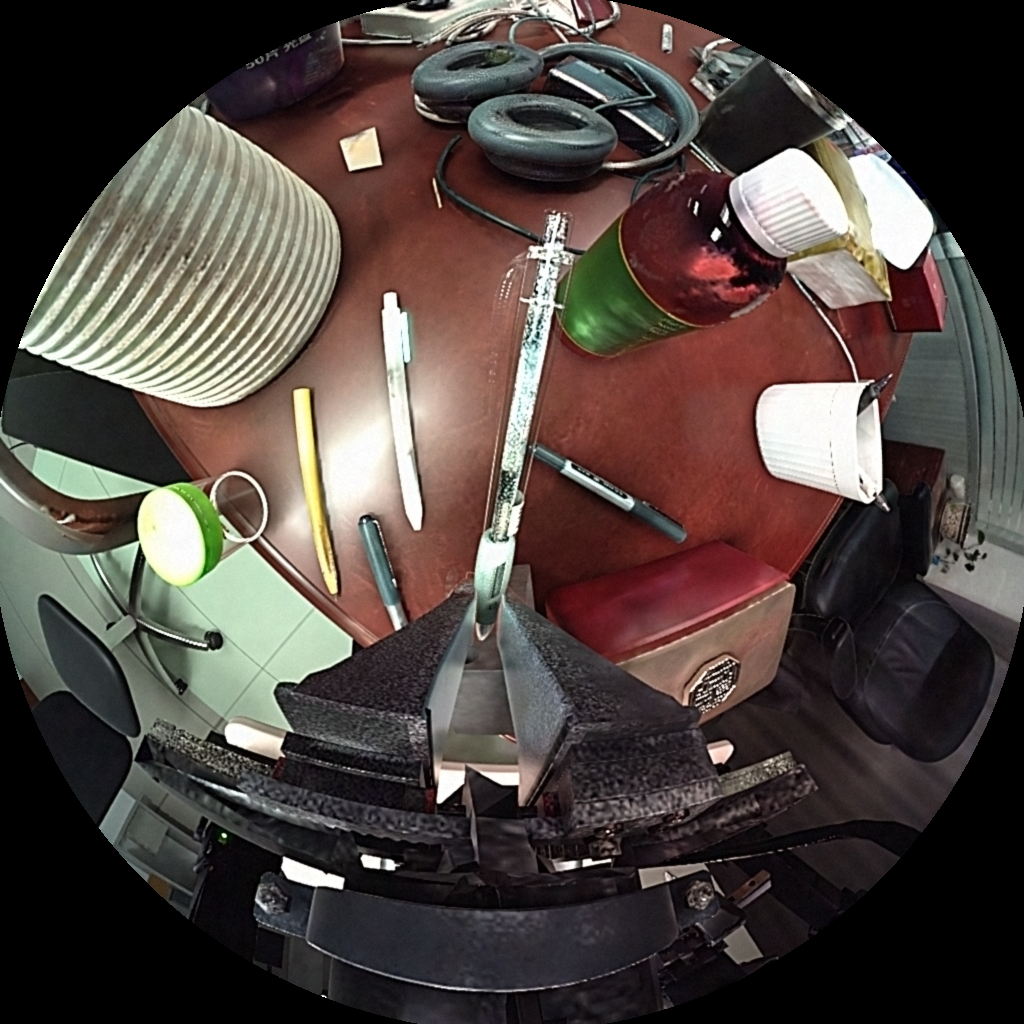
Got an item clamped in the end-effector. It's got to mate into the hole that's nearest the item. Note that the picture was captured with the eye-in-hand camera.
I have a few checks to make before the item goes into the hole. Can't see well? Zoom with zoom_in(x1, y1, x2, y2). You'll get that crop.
zoom_in(410, 550, 570, 710)
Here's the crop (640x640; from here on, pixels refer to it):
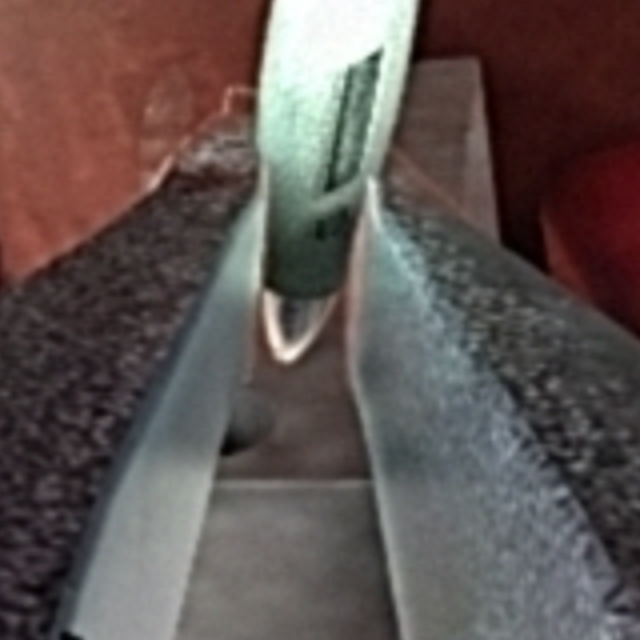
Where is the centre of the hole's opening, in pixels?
(221,421)
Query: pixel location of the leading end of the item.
(283,353)
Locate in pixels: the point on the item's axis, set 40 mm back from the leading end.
(329,94)
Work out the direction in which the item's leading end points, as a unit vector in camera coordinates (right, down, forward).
[-0.16, 0.78, 0.60]
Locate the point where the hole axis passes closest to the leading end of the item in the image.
(207,364)
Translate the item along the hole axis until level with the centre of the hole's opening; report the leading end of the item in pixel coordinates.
(295,411)
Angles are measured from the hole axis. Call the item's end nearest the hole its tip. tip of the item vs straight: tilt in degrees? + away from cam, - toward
+25.5°
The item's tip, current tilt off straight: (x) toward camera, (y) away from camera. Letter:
y
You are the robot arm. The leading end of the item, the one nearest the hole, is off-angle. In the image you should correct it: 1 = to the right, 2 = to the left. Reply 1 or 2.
1
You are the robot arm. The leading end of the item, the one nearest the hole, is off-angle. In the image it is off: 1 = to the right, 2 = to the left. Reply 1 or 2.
2
